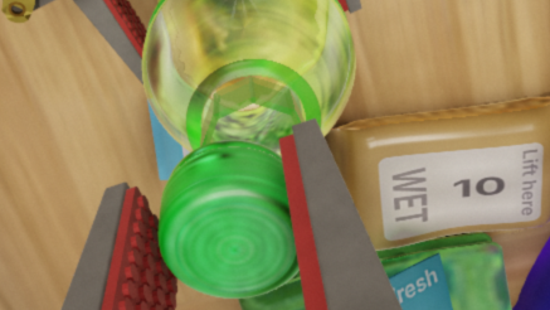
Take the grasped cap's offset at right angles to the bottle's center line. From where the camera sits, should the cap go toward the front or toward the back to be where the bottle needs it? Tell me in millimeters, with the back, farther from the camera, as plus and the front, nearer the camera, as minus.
-7 mm
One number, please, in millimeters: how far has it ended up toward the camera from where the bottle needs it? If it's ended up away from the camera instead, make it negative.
-7 mm
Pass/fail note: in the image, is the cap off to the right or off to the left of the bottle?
Off to the left
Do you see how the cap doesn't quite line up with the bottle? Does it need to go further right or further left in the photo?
It needs to go further right.
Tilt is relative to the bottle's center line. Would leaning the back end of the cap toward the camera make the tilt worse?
No
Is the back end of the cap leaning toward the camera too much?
No
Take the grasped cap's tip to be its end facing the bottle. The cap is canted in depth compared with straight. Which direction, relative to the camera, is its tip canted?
Toward the camera
